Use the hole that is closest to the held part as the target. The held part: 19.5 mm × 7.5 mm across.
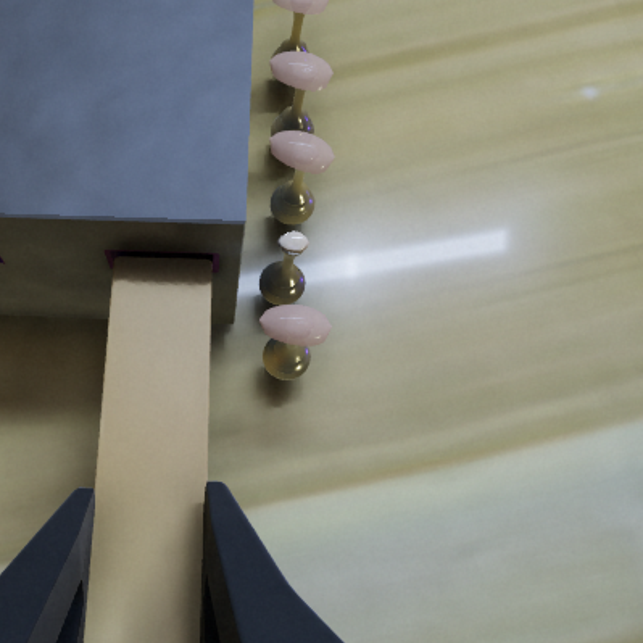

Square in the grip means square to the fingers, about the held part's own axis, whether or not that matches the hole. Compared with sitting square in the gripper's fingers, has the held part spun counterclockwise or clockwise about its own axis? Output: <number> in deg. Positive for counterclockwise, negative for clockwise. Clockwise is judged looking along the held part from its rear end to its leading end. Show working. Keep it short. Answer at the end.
Across its leading end, its midline runs from (115, 264) to (211, 267)
Square in the fingers, that would run from (115, 263) to (211, 268)
So it's rolled about 2° counterclockwise
Final answer: 2
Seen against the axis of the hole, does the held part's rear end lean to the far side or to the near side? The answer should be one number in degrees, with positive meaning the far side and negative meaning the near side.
-5
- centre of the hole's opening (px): (162, 261)
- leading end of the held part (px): (163, 266)
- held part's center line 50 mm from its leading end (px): (149, 517)
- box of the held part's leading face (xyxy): [113, 255, 212, 276]
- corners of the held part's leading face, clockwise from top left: (113, 255), (212, 258), (210, 276), (117, 273)
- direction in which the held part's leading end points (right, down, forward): [0.04, -0.93, 0.36]
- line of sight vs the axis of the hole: 65°
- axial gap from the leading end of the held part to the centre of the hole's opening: 1.1 mm
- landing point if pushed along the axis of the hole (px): (163, 261)
